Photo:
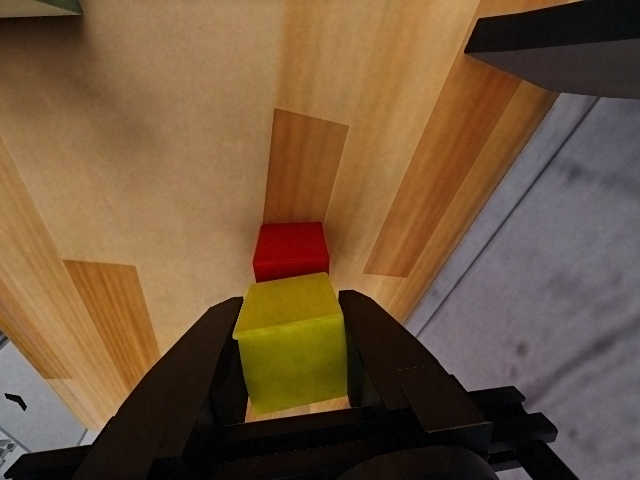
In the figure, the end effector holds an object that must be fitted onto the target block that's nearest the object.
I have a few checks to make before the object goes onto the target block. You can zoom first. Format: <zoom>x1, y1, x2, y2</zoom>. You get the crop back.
<zoom>180, 200, 410, 430</zoom>
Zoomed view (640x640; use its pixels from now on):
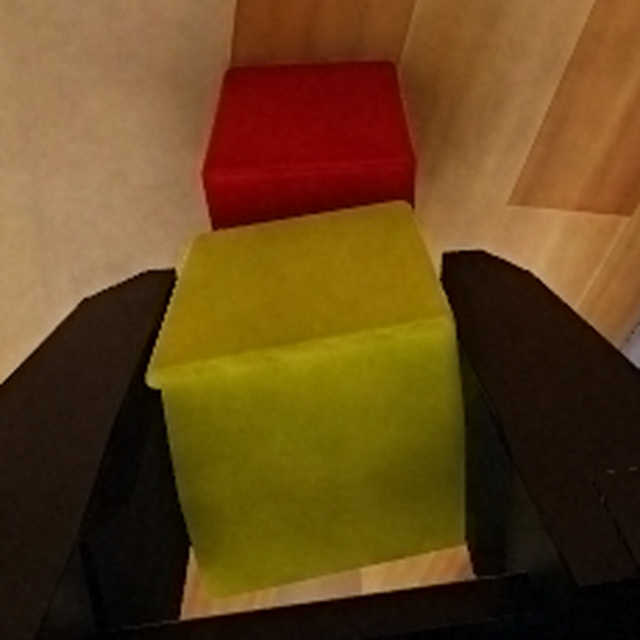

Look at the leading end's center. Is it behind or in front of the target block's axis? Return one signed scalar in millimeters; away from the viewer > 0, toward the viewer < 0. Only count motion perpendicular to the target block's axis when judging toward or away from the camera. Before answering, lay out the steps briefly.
Leading end at (317, 305), target block at (316, 244)
Gap along the axis ≈ 7.7 mm
Pushed straight on, it lands at (316, 264)
Its miss has a component of 20.3 px away from the viewer
Scale that way ≈ 4.59 px/mm
Offset = 20.3 / 4.59 = 4.4 mm
So: 4.4

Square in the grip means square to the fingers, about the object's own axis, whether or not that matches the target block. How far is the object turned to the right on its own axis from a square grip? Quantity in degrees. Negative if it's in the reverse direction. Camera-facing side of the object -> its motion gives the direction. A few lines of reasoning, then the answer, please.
Across its leading end, its midline runs from (212, 324) to (419, 286)
Square in the fingers, that would run from (210, 315) to (420, 296)
So it's rolled about 6° to the left
So: -6

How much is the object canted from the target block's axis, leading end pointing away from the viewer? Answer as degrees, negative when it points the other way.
18

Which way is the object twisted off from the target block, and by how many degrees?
Counterclockwise, 5°

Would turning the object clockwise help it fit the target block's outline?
Yes.

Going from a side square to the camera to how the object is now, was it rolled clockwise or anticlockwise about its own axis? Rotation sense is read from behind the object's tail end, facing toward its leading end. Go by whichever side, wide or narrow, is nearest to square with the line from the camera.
Anticlockwise
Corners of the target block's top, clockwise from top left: (198, 175), (418, 162), (411, 300), (227, 315)
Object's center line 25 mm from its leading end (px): (324, 438)
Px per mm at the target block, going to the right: 6.8
